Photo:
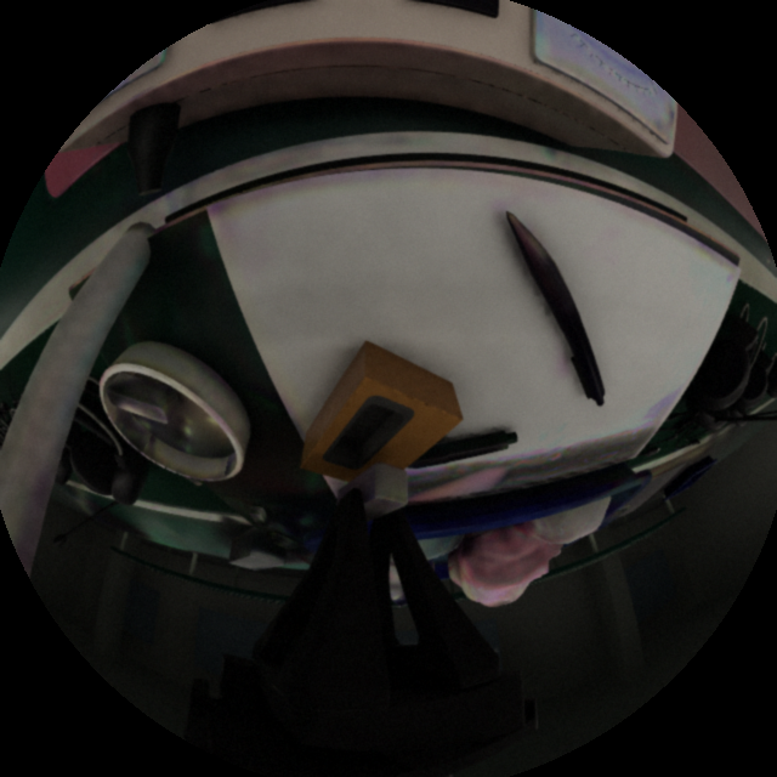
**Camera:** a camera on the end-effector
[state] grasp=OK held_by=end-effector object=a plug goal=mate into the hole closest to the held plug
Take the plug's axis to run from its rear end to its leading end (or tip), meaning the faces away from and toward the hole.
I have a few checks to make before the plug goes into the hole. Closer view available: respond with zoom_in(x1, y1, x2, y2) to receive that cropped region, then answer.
zoom_in(290, 300, 490, 500)
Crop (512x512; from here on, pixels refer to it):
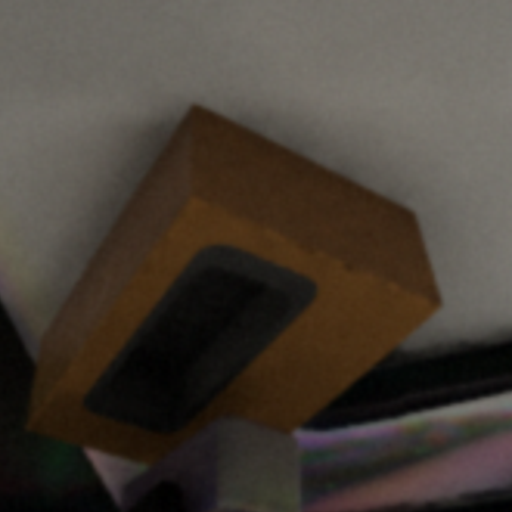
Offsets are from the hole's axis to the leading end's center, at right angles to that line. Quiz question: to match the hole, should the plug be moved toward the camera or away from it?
Toward it
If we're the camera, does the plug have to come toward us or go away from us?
toward us
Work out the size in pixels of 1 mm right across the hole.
6.4
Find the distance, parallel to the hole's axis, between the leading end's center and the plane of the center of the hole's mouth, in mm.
8.3 mm
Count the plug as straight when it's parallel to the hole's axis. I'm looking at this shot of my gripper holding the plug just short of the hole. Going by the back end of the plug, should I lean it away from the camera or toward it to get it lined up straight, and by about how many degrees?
Toward the camera, 5°
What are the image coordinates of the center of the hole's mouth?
[188, 354]
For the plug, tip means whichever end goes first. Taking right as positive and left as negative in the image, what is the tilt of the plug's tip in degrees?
3°
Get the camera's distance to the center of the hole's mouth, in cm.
11.2 cm
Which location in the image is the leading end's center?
[203, 457]
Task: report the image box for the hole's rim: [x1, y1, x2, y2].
[93, 260, 301, 424]
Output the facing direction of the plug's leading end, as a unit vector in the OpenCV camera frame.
[0.02, -0.74, 0.67]
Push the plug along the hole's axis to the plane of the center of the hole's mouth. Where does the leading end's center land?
[203, 416]
